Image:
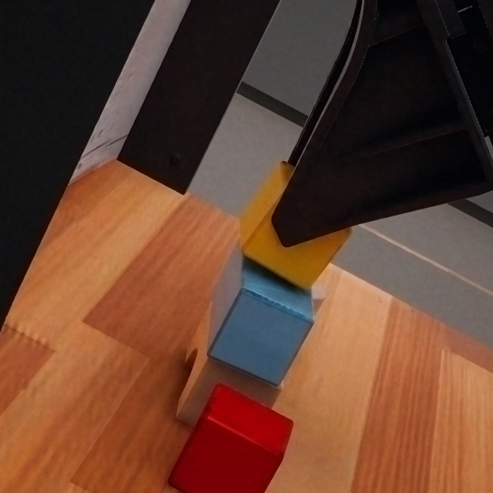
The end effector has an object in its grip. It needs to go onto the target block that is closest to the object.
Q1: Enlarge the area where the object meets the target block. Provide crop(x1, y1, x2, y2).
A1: crop(180, 180, 360, 360)
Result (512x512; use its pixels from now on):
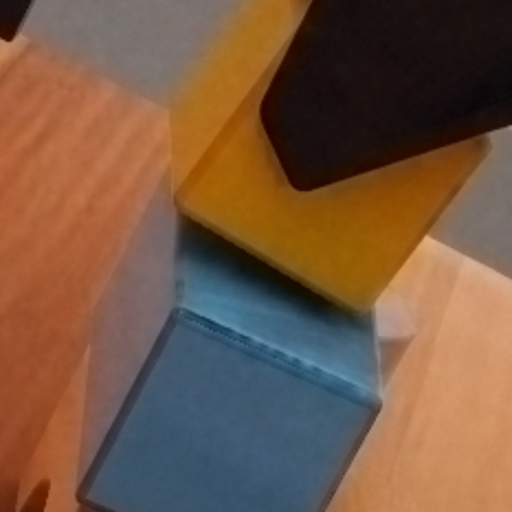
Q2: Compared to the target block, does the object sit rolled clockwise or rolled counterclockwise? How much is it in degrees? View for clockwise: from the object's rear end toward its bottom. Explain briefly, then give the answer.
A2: Across its bottom, its midline runs from (165, 158) to (354, 272)
Matched to the target block, that would run from (165, 156) to (354, 275)
So it's rolled about 3° counterclockwise
Answer: counterclockwise, 3°
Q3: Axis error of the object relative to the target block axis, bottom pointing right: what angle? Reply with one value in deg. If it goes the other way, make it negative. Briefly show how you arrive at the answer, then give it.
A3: Bottom at (260, 216)
10 mm back along its center line: (305, 156)
If it were straight, that would be at (295, 150)
The difference has a component of 11.2 px right
At about 7.87 px/mm, that's 11.2 / 7.87 = 1.4 mm
Its rear end leans asin(1.4 / 10) = 8° that way, so its bottom points left
Answer: -8
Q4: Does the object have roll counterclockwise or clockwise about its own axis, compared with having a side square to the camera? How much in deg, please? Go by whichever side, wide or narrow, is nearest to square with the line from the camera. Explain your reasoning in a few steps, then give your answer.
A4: Across its bottom, its midline runs from (165, 158) to (354, 272)
Square to the camera, that would run from (168, 148) to (352, 284)
So it's rolled about 16° counterclockwise
Answer: counterclockwise, 16°
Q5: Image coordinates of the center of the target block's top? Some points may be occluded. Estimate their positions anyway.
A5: (279, 261)
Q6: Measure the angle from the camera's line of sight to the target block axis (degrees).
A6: 70°
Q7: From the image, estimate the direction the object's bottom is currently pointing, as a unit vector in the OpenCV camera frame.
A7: [-0.56, 0.76, 0.33]
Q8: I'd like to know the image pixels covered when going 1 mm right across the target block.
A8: 7.8
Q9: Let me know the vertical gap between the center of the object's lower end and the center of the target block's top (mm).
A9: 4.4 mm
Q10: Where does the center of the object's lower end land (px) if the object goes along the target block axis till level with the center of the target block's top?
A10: (245, 244)
